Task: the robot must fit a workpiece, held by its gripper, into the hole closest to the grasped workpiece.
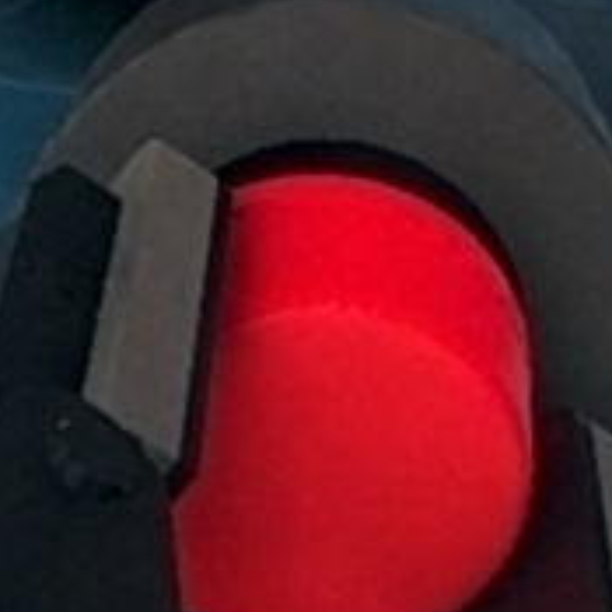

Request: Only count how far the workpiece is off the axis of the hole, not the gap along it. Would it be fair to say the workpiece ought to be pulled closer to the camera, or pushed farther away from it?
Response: pushed
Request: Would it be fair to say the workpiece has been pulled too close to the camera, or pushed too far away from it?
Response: pulled
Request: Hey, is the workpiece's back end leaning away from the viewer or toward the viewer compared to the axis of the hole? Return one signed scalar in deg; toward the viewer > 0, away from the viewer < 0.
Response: -16
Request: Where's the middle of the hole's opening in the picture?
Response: (329, 334)
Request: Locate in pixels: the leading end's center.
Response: (322, 354)
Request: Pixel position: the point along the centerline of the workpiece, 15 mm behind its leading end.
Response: (315, 473)
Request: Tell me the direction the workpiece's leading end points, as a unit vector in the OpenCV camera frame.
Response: [0.02, -0.31, 0.95]
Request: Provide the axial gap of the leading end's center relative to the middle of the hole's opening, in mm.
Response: 11 mm
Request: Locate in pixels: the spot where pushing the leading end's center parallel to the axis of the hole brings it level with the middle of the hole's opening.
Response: (325, 312)
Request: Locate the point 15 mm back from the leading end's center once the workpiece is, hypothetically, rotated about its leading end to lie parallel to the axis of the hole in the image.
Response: (319, 418)
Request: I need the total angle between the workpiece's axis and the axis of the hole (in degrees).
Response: 16°
